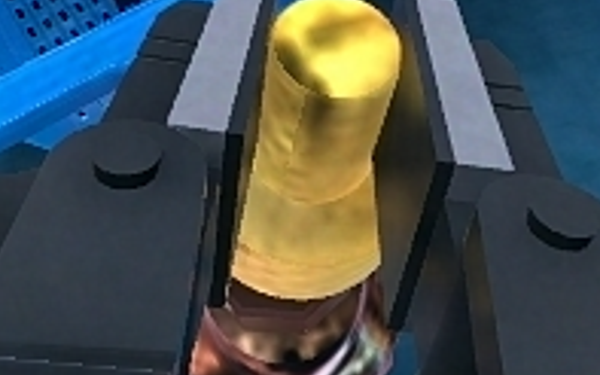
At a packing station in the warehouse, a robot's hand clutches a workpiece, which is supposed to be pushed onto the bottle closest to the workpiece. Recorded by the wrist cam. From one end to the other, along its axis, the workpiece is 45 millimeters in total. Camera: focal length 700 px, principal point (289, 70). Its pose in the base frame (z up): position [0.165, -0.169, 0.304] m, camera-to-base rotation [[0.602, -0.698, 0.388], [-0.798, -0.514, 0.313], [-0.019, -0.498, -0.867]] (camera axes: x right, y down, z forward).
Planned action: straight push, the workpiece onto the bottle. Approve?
No. Swing the workpiece's rear end 7 deg left and 4 deg toward the camera, pivoting on its leading end. Move the workpiece 4 mm left and 4 mm toward the camera. Then guide it straight on.
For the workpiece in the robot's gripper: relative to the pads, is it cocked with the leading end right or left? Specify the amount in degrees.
Left, 1 deg
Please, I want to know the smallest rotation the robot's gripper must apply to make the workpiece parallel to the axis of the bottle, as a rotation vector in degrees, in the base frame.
[-3, -7, 0]
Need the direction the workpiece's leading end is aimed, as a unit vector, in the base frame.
[-0.13, 0.05, -0.99]
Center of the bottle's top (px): (276, 237)
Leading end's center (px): (296, 197)
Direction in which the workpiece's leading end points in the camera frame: [-0.10, 0.55, 0.83]
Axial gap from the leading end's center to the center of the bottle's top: 8 mm
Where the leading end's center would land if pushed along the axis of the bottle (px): (296, 213)
